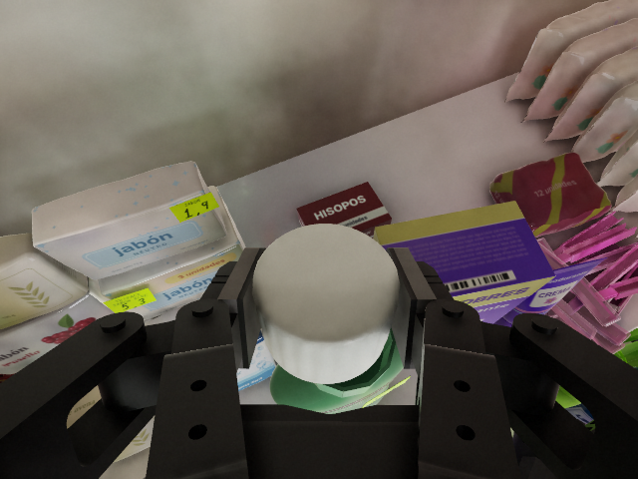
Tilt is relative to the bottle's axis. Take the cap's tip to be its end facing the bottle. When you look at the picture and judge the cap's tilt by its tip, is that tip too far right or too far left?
The tip is too far left.
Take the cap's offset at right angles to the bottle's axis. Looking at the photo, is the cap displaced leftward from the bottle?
Yes
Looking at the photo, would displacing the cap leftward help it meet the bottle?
No
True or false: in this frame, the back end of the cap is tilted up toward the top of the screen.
True
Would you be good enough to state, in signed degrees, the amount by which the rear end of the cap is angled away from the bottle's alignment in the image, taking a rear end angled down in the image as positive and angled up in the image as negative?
-9°
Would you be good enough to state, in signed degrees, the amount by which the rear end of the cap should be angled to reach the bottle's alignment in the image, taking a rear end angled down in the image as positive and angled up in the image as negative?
+9°
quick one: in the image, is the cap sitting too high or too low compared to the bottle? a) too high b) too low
a
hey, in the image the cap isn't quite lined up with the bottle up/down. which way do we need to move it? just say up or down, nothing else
down
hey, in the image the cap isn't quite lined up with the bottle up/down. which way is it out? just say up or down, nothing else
up
